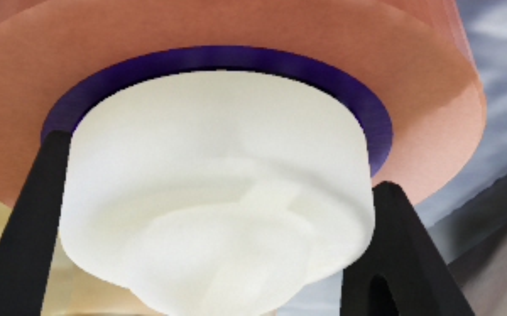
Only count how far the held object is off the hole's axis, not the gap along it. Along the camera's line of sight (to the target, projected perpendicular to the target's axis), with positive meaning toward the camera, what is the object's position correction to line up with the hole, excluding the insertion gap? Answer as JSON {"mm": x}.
{"mm": -2.6}
